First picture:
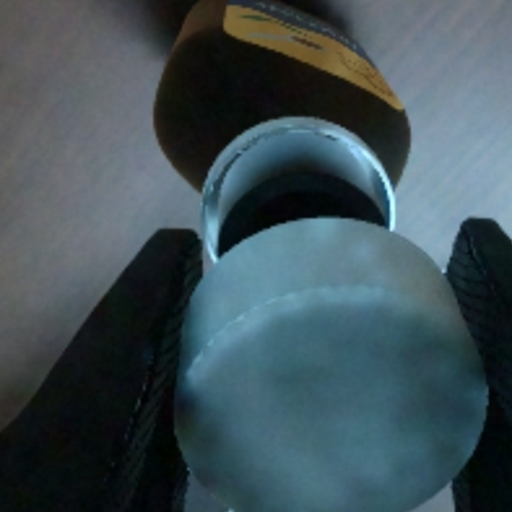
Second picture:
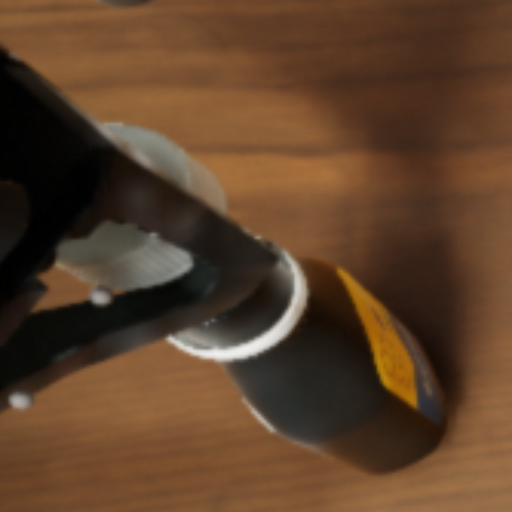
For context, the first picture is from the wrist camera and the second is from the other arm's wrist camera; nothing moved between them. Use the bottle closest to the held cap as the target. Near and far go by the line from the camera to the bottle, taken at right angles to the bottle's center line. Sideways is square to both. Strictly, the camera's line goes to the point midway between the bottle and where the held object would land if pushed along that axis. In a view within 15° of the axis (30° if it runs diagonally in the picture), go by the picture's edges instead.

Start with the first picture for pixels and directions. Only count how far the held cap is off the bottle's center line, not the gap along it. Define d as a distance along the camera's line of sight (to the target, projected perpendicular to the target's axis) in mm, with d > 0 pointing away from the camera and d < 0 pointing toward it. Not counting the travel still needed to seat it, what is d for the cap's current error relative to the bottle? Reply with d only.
-2.4
